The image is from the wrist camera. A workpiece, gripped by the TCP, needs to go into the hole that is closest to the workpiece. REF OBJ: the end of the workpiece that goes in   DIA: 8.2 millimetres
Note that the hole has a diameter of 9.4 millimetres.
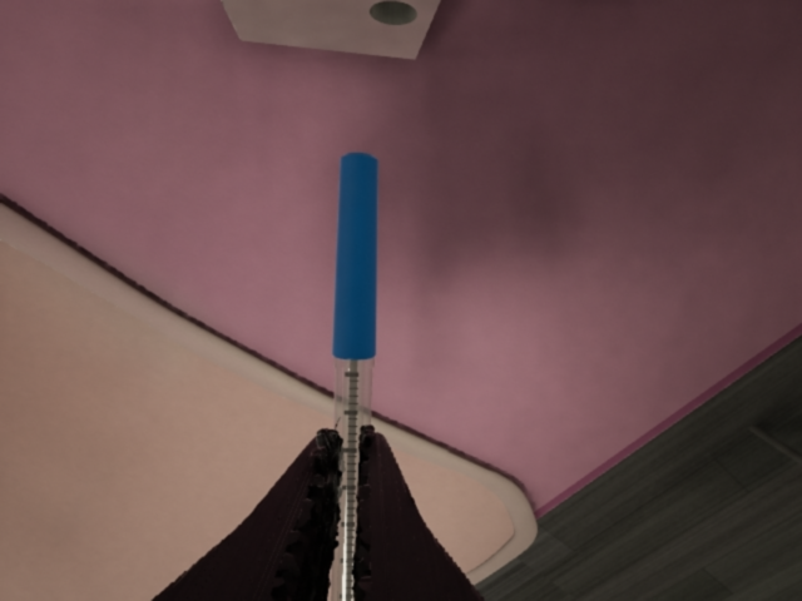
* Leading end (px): [359, 156]
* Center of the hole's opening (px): [393, 13]
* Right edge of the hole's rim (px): [417, 15]
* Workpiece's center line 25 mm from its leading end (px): [356, 279]
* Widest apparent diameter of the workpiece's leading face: 39 px
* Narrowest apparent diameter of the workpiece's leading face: 9 px
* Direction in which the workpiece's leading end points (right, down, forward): [0.03, -1.00, -0.07]
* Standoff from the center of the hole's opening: 28 mm
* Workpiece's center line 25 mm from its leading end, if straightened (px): [354, 278]
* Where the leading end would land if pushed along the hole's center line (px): [364, 9]
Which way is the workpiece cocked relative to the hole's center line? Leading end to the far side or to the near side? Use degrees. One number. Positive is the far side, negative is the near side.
3
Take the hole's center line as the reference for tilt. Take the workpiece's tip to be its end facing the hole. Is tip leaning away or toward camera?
away
